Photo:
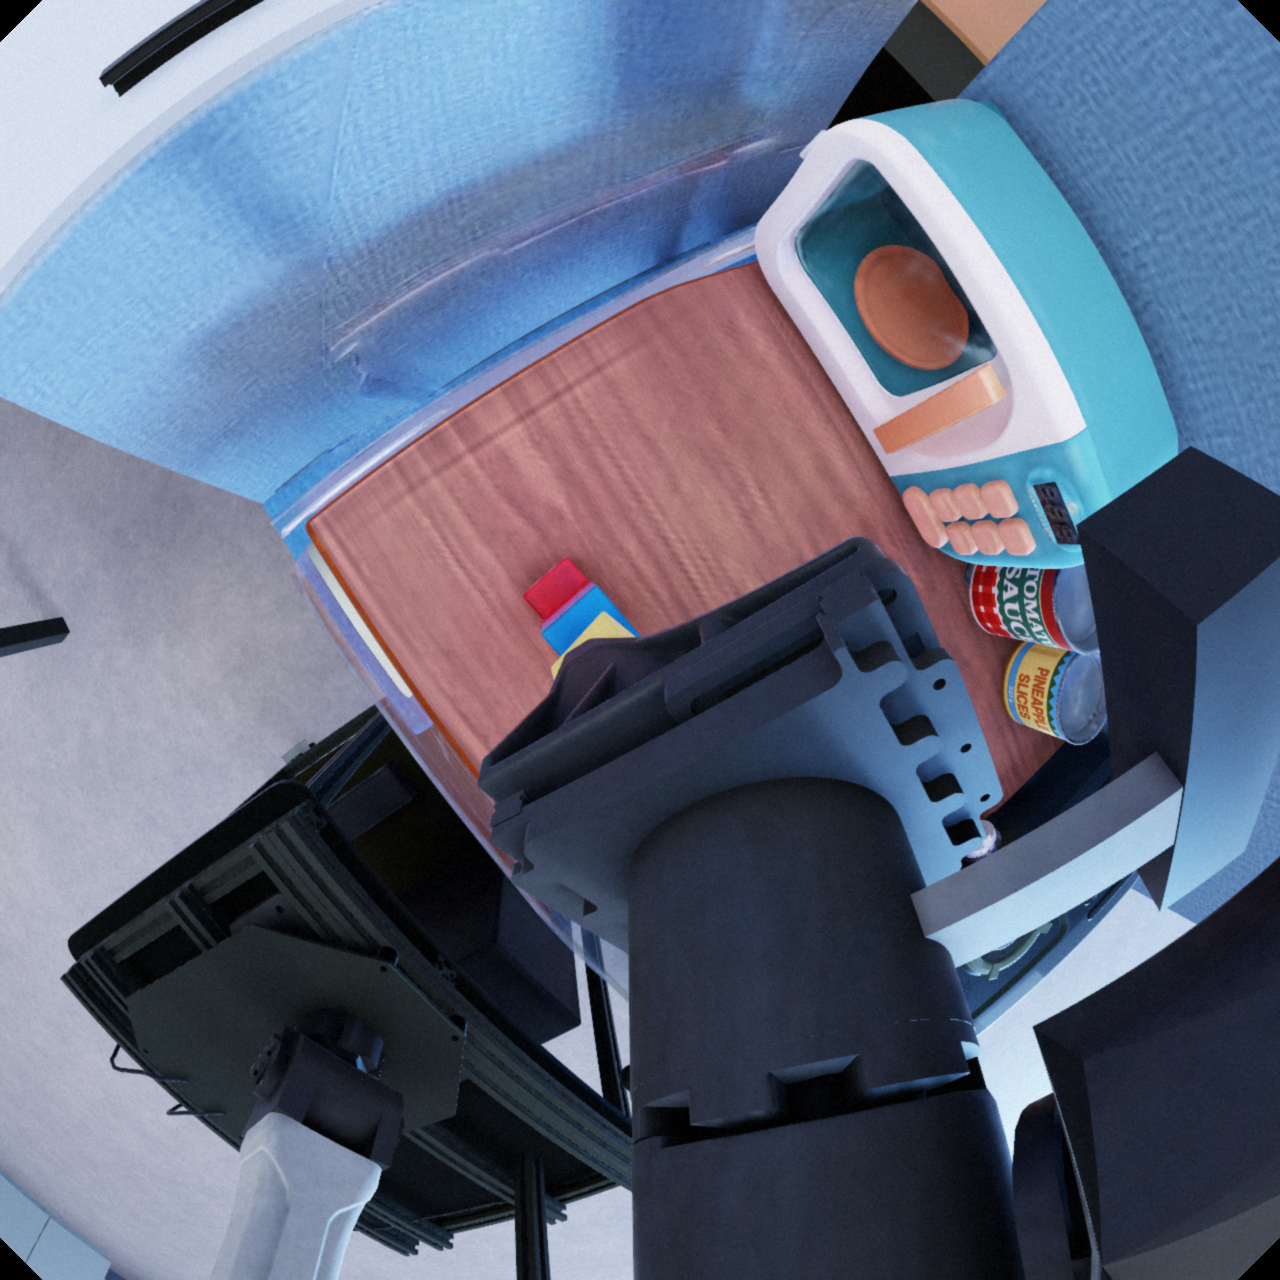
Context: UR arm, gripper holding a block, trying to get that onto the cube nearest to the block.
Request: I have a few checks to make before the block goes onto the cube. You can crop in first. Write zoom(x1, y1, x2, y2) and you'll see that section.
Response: zoom(500, 500, 760, 760)
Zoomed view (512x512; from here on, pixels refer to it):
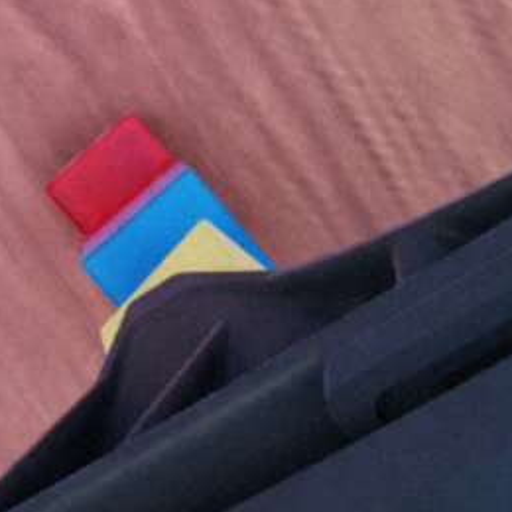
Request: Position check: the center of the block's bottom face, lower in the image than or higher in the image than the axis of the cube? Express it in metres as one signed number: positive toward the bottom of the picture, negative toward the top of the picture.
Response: 0.0078
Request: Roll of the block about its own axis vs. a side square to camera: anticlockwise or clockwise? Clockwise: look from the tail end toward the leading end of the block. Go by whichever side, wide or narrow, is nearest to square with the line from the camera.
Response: Anticlockwise
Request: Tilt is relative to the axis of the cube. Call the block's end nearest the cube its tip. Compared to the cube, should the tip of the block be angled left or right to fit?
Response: Right.
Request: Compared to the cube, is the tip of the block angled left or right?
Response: Left.
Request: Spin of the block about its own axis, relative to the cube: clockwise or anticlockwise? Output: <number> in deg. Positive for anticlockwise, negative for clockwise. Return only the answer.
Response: 8.8
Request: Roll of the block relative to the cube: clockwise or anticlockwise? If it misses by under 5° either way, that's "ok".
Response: Anticlockwise
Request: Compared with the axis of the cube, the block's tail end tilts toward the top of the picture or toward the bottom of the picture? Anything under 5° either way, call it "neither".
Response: Down
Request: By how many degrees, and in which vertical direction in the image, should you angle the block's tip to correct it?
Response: 14.2° down
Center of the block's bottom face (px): [209, 319]
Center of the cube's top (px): [183, 271]
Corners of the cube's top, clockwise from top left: [77, 263], [190, 165], [287, 278], [176, 374]
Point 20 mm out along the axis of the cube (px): [191, 286]
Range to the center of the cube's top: 23.1 cm
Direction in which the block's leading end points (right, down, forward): [-0.27, -0.38, 0.89]
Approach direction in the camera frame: [-0.15, -0.14, 0.98]
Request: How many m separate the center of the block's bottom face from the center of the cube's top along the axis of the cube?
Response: Can't tell exactly from nearly end-on: about 0.0000 to 0.0230 m. A side view would settle it.
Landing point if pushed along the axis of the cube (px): [203, 310]
